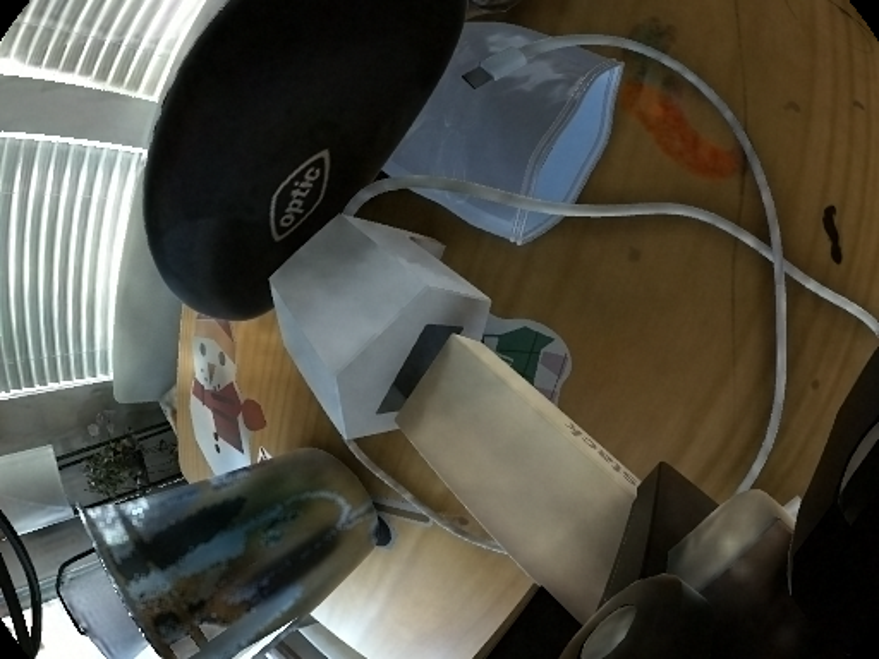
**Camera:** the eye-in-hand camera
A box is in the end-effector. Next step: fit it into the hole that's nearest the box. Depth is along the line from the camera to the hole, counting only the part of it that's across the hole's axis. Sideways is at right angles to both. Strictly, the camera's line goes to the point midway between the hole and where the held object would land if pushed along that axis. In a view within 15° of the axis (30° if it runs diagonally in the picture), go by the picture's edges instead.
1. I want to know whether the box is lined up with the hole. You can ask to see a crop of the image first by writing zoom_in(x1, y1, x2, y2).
zoom_in(260, 240, 640, 620)
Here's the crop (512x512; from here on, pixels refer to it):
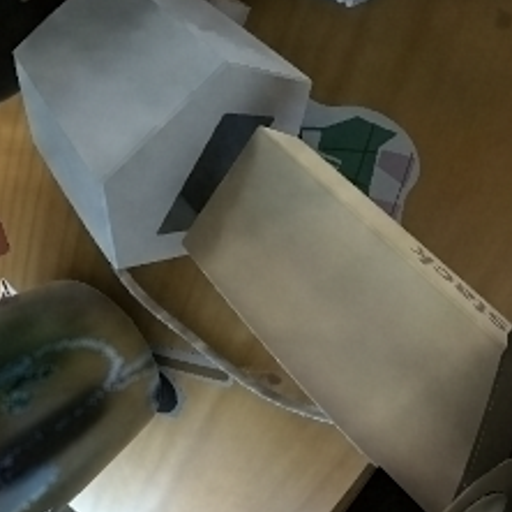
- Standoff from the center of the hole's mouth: 5 mm
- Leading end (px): [239, 189]
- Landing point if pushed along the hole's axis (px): [222, 171]

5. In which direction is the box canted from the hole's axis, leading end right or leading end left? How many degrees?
1° right

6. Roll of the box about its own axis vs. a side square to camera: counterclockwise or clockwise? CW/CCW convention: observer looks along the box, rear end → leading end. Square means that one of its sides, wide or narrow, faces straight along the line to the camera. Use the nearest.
Counterclockwise
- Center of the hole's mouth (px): [215, 177]
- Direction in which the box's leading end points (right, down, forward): [-0.60, -0.54, 0.59]

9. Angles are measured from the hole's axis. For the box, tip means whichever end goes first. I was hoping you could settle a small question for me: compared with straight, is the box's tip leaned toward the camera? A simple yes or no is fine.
No

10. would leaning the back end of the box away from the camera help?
yes
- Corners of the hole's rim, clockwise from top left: [224, 112], [276, 117], [208, 226], [154, 236]

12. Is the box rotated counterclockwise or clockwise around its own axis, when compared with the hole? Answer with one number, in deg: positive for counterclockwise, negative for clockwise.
-7

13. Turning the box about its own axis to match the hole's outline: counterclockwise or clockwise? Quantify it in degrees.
7° counterclockwise
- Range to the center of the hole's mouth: 8.5 cm

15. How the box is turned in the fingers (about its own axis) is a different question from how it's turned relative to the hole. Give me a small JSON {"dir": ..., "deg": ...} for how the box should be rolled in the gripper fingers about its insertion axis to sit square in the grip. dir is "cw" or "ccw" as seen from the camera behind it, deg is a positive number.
{"dir": "ccw", "deg": 8}

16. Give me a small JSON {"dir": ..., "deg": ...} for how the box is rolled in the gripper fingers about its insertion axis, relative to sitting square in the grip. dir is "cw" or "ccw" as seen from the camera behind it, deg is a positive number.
{"dir": "cw", "deg": 8}
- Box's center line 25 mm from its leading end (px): [341, 293]
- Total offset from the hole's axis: 2 mm
